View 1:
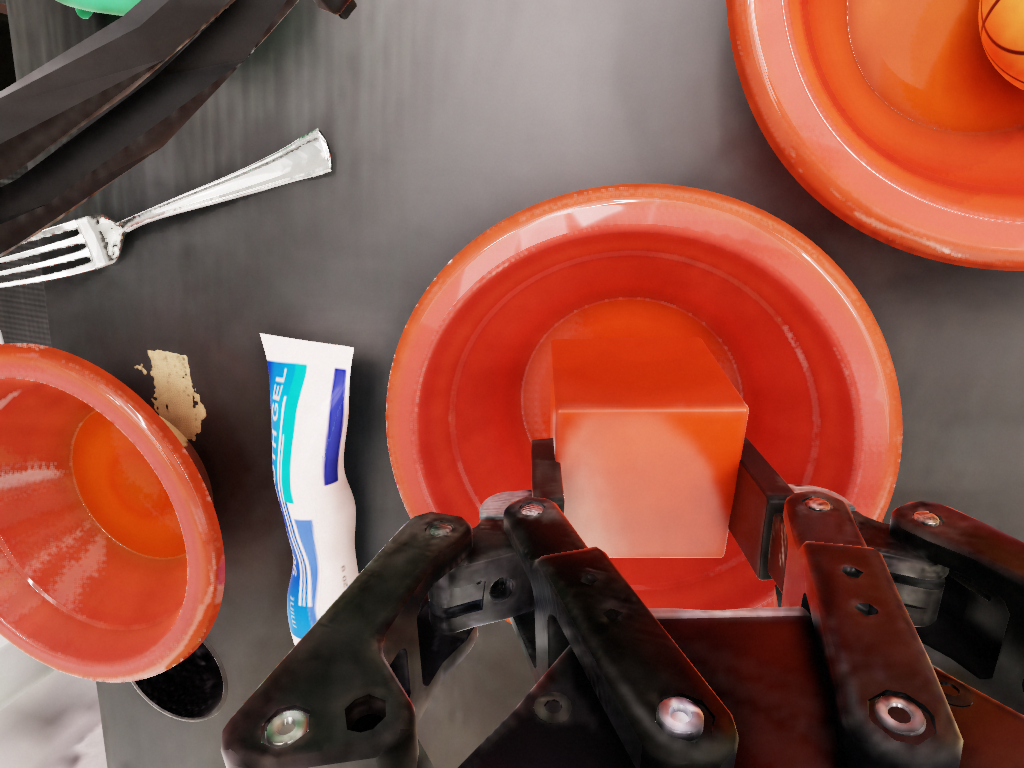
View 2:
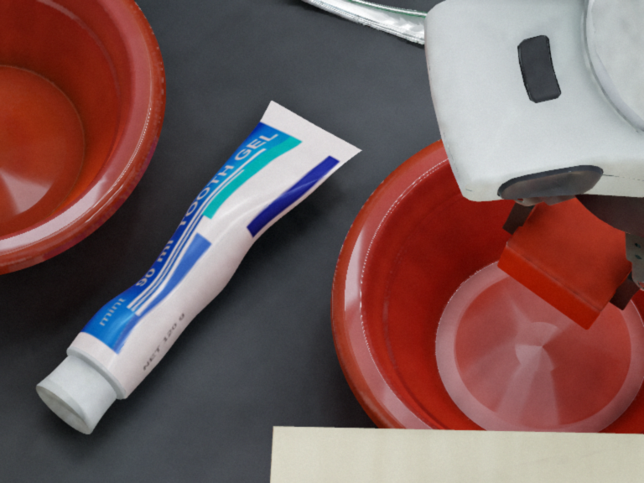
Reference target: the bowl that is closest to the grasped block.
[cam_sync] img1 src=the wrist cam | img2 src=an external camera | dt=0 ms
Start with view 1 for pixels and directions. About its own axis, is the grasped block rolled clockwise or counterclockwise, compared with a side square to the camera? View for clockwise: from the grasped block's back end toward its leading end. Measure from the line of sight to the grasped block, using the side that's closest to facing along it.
Clockwise
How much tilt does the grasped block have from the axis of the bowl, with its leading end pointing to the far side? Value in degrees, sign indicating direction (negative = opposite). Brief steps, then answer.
Leading end at (621, 404)
30 mm back along its center line: (635, 454)
If it were straight, that would be at (614, 435)
The difference has a component of 15.7 px to the far side
At about 3.36 px/mm, that's 15.7 / 3.36 = 4.7 mm
Its back end leans asin(4.7 / 30) = 9° that way, so its leading end points to the near side
So: -9
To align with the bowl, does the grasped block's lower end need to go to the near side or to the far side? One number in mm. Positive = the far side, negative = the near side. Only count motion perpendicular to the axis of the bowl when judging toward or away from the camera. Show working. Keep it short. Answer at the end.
View 1: leading end at (621, 404), bowl at (618, 450)
View 2: leading end at (573, 254), bowl at (545, 297)
Let g be the gap along the axis, d the offset away from view 1's camera, and s the offset to the right in view 1
s ≈ -2.1 mm
In view 1 it looks -14.9 mm out along the axis: 0.37 g + 0.93 d + 0.01 s = -14.9
In view 2 it looks 19.1 mm out along the axis: 0.44 g - 0.72 d - 0.54 s = 19.1
Solving: g = 8.9 mm, d = -19.5 mm
So: 19.5
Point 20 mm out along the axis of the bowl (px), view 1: (614, 473)
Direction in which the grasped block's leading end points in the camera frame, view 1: [0.03, -0.44, 0.90]
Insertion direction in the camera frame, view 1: [0.24, -0.26, 0.94]
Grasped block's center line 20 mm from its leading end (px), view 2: (579, 244)
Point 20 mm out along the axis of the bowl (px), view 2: (547, 276)
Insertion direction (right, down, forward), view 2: [0.04, 0.46, 0.89]
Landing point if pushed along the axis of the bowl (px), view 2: (572, 263)
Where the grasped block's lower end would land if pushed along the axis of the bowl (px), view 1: (623, 396)
